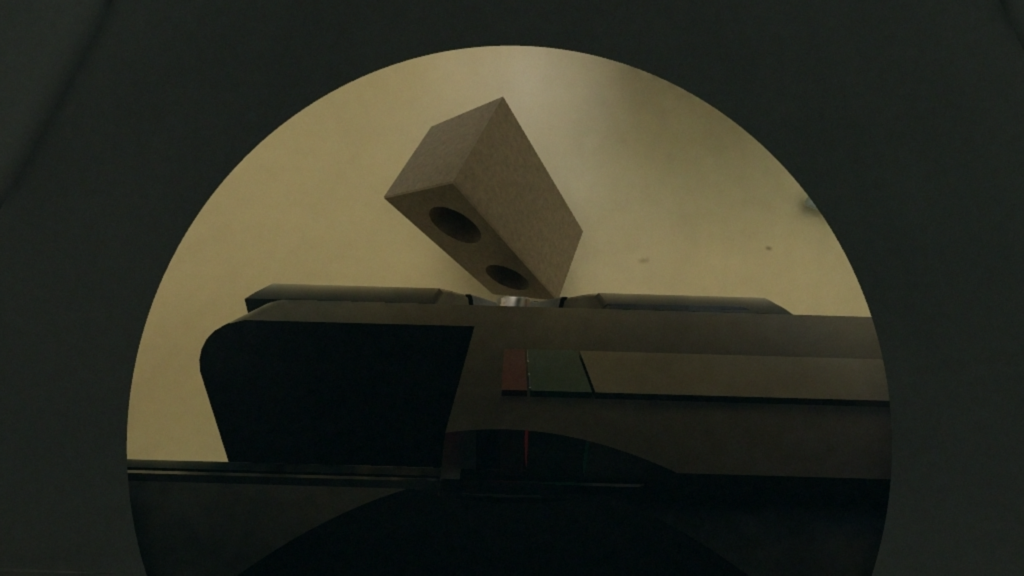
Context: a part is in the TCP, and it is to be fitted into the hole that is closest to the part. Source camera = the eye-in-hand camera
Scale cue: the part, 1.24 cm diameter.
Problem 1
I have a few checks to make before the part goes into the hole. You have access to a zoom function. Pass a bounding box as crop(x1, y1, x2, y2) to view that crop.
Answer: crop(460, 220, 590, 350)
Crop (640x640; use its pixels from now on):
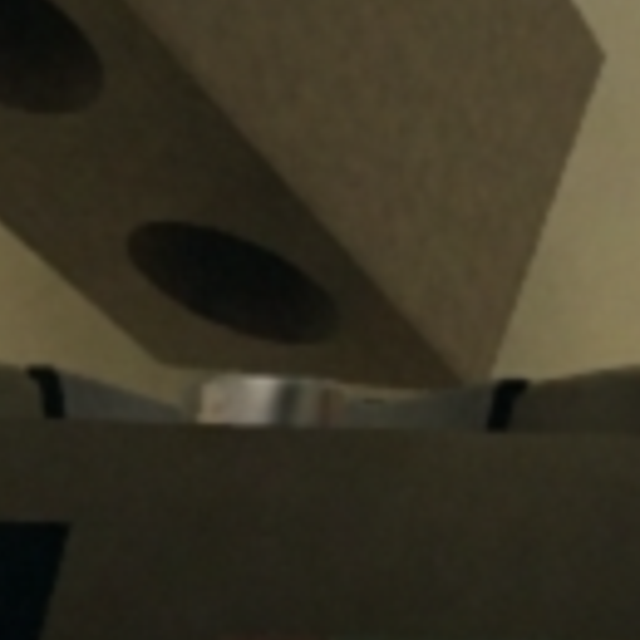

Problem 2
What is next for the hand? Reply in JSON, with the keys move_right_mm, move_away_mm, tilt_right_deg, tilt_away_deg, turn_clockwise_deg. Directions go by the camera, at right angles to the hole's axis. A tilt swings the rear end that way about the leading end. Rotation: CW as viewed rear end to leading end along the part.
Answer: {"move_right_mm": -4.9, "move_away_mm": 2.4, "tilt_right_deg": -22, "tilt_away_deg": -11, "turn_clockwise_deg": 0}

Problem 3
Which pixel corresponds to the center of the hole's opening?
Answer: (232, 285)

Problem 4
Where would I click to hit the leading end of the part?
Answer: (264, 386)

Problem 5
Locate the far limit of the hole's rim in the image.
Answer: (218, 324)

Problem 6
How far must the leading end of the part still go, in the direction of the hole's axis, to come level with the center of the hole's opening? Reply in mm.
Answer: 7.1 mm

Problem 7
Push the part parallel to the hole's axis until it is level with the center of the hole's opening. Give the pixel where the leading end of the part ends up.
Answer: (299, 301)

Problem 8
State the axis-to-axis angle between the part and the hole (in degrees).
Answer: 24 deg
